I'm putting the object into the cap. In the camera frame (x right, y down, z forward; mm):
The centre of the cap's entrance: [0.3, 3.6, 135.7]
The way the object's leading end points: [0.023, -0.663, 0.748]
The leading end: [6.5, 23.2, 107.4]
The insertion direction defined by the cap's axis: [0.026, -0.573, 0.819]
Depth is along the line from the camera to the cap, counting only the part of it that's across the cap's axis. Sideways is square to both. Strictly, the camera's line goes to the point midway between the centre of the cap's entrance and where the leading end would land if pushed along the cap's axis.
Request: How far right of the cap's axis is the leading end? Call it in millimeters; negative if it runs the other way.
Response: 7

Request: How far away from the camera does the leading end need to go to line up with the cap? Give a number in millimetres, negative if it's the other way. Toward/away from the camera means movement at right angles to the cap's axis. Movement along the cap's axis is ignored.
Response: 0

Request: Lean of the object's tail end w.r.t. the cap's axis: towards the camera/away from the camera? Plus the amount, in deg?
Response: Away, 6.6 degrees
